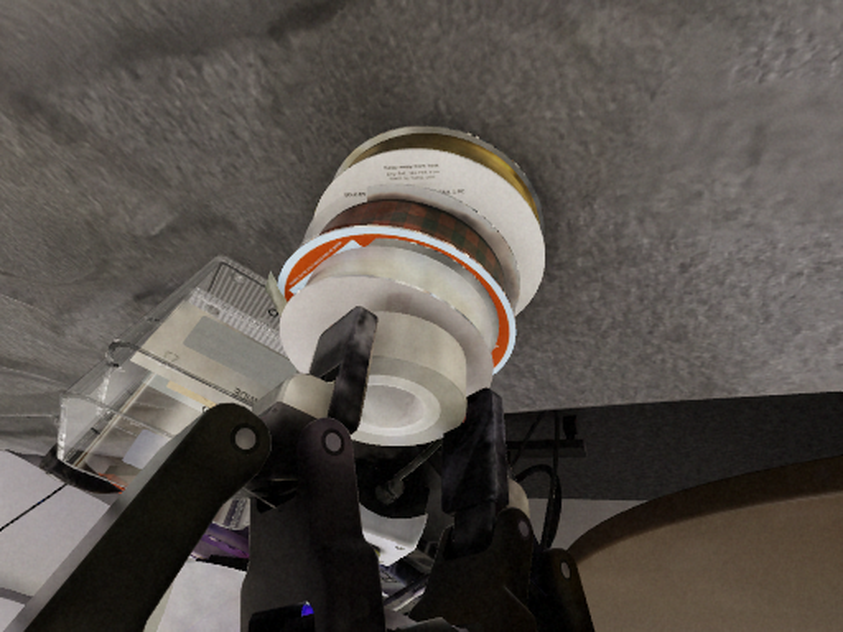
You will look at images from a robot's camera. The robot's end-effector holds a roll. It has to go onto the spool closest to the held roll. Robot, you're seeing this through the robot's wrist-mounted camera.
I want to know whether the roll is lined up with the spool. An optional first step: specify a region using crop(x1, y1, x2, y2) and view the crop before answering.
crop(170, 130, 590, 550)
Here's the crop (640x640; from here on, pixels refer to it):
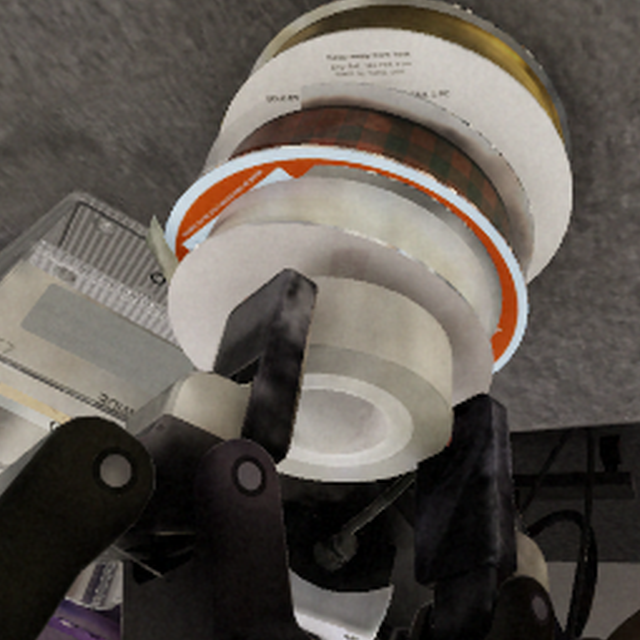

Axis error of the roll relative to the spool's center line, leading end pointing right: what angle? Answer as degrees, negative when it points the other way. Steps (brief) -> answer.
Leading end at [337, 355]
10 mm back along its center line: [332, 391]
If it were straight, that would be at [326, 390]
The difference has a component of 6.1 px right
At about 4.48 px/mm, that's 6.1 / 4.48 = 1.4 mm
Its back end leans asin(1.4 / 10) = 8° that way, so its leading end points left
So: -8

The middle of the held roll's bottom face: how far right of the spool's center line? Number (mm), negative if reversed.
+2.7

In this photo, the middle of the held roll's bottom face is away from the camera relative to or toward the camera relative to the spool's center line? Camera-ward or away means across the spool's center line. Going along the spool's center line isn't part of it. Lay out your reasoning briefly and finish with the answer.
Leading end at [337, 355], spool at [327, 350]
Gap along the axis ≈ 6.9 mm
Pushed straight on, it lands at [344, 332]
Its miss has a component of 22.0 px toward the camera
Scale that way ≈ 2.45 px/mm
Offset = 22.0 / 2.45 = 9.0 mm
So: Toward

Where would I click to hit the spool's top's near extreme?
[361, 237]

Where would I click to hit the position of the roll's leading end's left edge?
[221, 332]

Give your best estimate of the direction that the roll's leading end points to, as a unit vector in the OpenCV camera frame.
[0.06, -0.73, 0.68]

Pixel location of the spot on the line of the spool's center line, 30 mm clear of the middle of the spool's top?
[292, 456]
